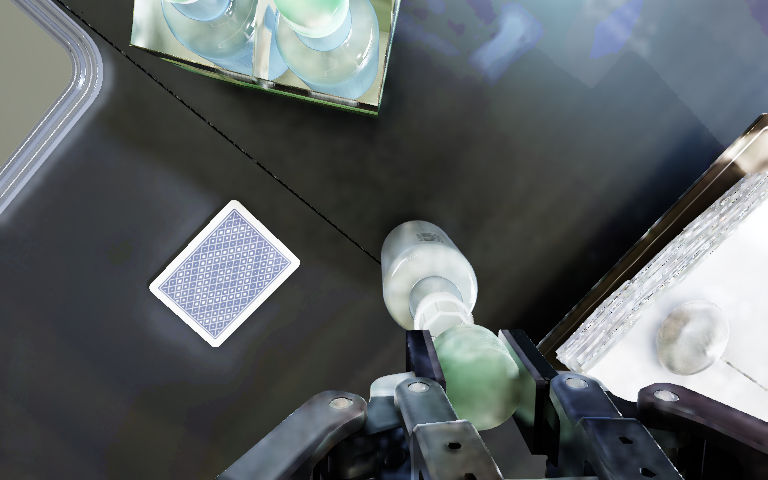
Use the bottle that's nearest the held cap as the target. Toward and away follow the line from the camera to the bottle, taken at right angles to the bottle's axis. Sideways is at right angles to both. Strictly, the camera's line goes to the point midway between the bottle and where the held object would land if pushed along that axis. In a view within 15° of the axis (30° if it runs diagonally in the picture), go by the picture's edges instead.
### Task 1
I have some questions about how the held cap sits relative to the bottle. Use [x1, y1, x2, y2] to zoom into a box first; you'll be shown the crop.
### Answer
[370, 260, 530, 420]
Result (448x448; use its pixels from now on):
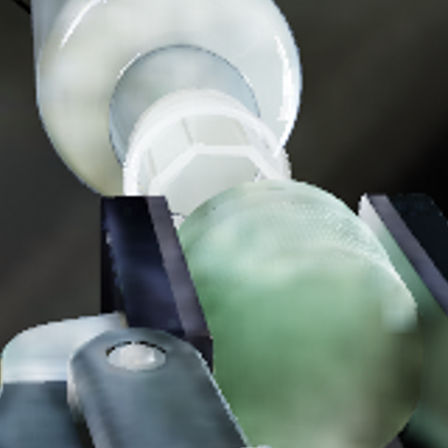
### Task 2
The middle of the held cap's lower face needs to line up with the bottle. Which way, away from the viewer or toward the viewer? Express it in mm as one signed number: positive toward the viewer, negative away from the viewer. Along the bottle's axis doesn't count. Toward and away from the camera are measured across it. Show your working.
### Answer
Leading end at (267, 283), bottle at (218, 212)
Gap along the axis ≈ 35.7 mm
Pushed straight on, it lands at (223, 178)
Its miss has a component of 29.4 px toward the viewer
Scale that way ≈ 6.95 px/mm
Offset = 29.4 / 6.95 = 4.2 mm
Answer: -4.2
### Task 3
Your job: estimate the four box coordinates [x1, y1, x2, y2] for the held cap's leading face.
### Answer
[158, 178, 376, 384]
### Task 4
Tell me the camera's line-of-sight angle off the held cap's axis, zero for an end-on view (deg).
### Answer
27°
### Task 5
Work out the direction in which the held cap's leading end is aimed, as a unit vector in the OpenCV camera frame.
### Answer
[-0.05, -0.20, 0.98]
